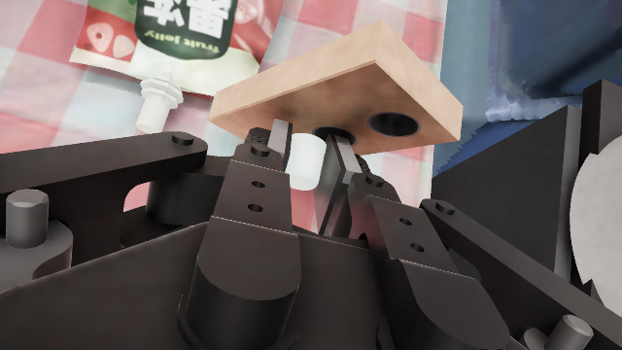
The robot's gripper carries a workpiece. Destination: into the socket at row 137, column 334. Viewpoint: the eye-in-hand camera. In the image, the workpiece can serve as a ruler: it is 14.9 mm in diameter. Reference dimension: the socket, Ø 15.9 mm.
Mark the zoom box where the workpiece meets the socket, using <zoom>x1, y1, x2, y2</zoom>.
<zoom>200, 60, 370, 230</zoom>
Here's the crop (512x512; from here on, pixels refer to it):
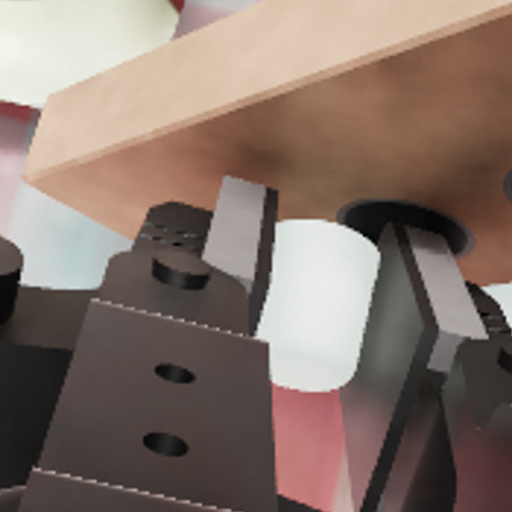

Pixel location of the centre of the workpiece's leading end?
(321, 250)

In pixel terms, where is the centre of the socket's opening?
(405, 231)

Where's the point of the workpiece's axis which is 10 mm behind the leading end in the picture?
(305, 323)

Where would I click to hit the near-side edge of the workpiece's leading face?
(326, 219)

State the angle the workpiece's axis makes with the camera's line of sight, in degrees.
61

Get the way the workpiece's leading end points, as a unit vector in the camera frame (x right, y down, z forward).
[0.18, -0.89, 0.42]

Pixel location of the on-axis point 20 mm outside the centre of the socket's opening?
(374, 380)

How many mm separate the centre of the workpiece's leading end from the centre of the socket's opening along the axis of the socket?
6.5 mm

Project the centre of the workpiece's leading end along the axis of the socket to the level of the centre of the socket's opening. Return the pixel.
(332, 203)

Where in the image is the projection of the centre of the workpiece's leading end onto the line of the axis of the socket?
(395, 278)

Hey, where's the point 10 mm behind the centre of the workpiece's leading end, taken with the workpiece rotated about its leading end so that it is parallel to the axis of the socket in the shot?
(304, 326)

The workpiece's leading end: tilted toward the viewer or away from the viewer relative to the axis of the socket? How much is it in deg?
6 deg away

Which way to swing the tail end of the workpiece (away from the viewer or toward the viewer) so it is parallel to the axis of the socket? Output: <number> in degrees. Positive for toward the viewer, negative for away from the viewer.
-6

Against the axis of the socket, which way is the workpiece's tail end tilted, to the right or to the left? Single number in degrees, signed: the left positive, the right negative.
-1

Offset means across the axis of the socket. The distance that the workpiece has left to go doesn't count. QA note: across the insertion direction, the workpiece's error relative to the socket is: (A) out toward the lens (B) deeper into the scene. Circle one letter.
A

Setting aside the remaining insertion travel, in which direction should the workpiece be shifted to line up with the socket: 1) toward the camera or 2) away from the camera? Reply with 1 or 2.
2

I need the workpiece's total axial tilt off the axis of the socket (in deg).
6
